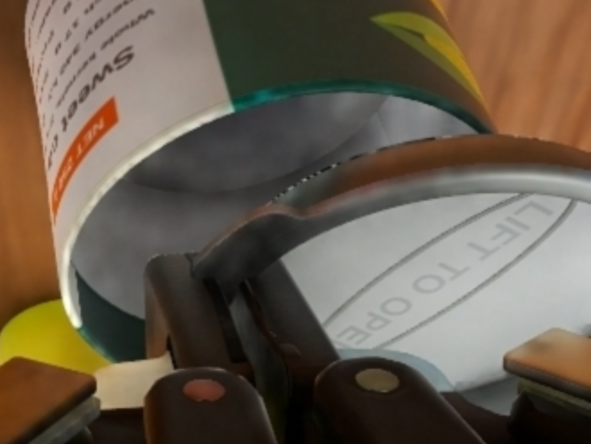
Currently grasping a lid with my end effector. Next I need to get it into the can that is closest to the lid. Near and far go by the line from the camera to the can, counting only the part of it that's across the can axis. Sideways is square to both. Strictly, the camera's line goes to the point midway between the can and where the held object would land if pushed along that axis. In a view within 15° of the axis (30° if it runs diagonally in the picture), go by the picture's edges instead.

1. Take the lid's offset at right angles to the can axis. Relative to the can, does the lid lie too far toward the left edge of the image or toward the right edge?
It lies too far toward the right edge.
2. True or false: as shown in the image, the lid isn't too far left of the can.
True
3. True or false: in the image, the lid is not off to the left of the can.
True
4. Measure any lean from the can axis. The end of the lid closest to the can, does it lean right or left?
It leans right.
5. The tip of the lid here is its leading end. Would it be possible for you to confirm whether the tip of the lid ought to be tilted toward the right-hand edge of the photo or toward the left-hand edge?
It ought to be tilted toward the left-hand edge.
